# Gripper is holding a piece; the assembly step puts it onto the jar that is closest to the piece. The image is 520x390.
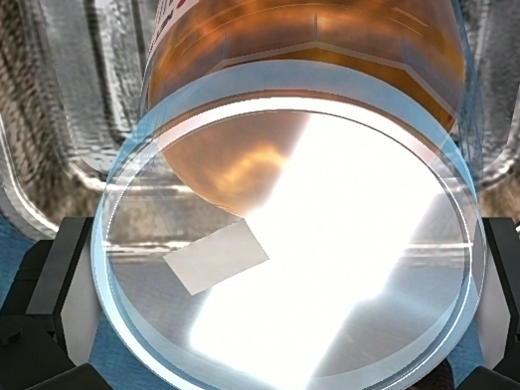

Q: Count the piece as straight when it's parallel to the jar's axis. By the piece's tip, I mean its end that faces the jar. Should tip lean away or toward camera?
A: toward

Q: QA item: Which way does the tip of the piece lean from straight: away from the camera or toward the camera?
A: The tip leans 12.0° away from the camera.

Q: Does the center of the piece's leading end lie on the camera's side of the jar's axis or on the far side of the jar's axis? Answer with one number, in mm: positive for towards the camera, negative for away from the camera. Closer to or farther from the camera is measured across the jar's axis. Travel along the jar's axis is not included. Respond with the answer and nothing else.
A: -3.0

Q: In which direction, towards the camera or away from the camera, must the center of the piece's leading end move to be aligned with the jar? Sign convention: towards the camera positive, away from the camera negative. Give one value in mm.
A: 3.0

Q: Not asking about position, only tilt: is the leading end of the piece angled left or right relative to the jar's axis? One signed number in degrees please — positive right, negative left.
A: 0.7
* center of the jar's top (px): (308,185)
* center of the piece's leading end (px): (288,237)
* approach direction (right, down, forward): [0.03, -0.72, 0.70]
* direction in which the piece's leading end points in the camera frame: [0.04, -0.55, 0.83]
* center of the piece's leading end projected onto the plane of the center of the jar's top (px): (288,194)
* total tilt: 12.0°
